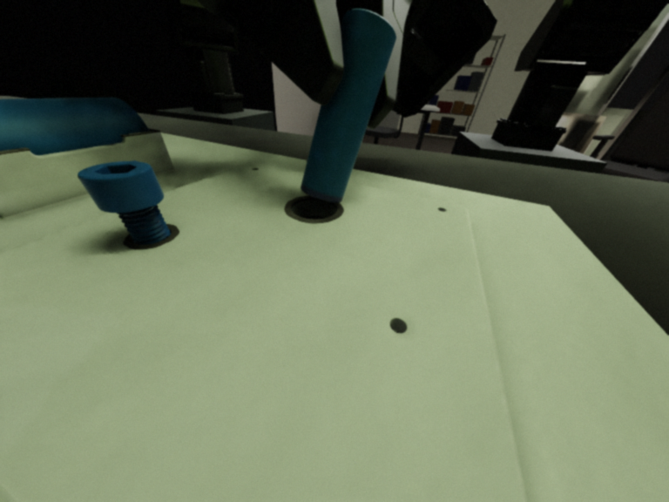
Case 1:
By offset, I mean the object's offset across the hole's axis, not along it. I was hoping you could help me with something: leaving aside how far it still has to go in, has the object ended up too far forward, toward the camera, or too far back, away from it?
back
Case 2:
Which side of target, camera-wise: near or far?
Far.
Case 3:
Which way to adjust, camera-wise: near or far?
Near.
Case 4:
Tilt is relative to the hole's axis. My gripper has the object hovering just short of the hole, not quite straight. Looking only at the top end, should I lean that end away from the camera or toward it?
Toward the camera.
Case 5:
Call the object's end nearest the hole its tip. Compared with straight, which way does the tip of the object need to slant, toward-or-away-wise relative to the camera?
Away from the camera
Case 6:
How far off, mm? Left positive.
-2.5 mm
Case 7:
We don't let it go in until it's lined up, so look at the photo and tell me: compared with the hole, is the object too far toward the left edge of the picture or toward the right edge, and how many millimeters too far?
Toward the right edge, 2.5 mm
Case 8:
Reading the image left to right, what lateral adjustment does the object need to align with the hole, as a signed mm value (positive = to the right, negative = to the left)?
-2.5 mm
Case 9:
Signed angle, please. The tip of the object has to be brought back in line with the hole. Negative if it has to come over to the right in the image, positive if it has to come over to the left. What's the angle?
-15°
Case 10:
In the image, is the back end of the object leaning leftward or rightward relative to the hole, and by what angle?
Rightward, 15°
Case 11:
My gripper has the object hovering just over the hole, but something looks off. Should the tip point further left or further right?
Further right.
